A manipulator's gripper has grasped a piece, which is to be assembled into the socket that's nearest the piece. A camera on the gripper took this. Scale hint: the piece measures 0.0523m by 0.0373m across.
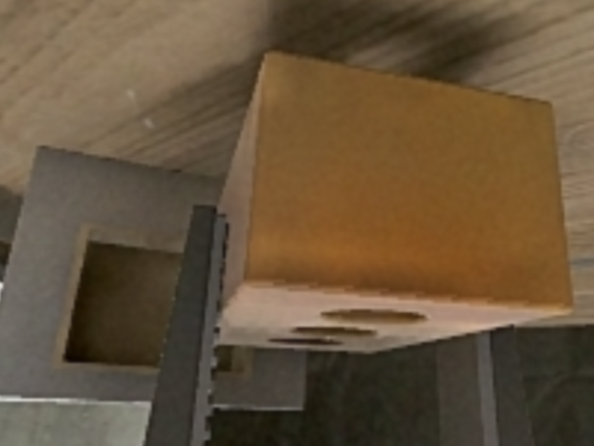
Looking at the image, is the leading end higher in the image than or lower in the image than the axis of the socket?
Higher
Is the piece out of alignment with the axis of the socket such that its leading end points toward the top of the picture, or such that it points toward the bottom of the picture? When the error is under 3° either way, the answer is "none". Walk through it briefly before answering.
Leading end at [293, 285]
50 mm back along its center line: [336, 250]
If it were straight, that would be at [363, 256]
The difference has a component of 4.2 px toward the top of the picture
At about 4.22 px/mm, that's 4.2 / 4.22 = 1.0 mm
Its rear end leans asin(1.0 / 50) = 1° that way, so its leading end points toward the bottom of the picture
=> none
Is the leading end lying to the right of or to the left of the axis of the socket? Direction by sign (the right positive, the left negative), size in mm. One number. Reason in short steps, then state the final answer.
Leading end at [293, 285], socket at [167, 302]
Gap along the axis ≈ 33.0 mm
Pushed straight in, it lands at [262, 298]
Its miss has a component of 94.1 px to the right
Scale that way ≈ 2.9 px/mm
Offset = 94.1 / 2.9 = 32.4 mm
=> 32.4
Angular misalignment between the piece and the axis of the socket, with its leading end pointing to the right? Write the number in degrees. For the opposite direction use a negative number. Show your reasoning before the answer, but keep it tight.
Leading end at [293, 285]
50 mm back along its center line: [336, 250]
If it were straight, that would be at [363, 256]
The difference has a component of 26.2 px to the left
At about 3.89 px/mm, that's 26.2 / 3.89 = 6.7 mm
Its rear end leans asin(6.7 / 50) = 8° that way, so its leading end points to the right
=> 8
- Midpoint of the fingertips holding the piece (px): [343, 225]
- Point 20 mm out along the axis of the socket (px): [177, 294]
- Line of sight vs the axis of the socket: 10°
